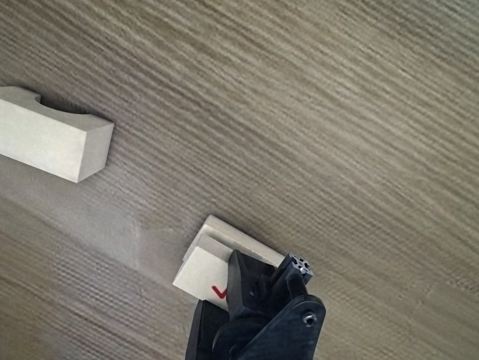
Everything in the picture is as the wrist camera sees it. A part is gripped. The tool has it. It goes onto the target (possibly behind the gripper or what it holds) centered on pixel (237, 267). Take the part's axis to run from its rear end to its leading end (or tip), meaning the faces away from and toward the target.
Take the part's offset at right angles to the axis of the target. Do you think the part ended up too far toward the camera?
No

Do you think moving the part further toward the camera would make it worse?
No

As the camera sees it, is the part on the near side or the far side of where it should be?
the far side
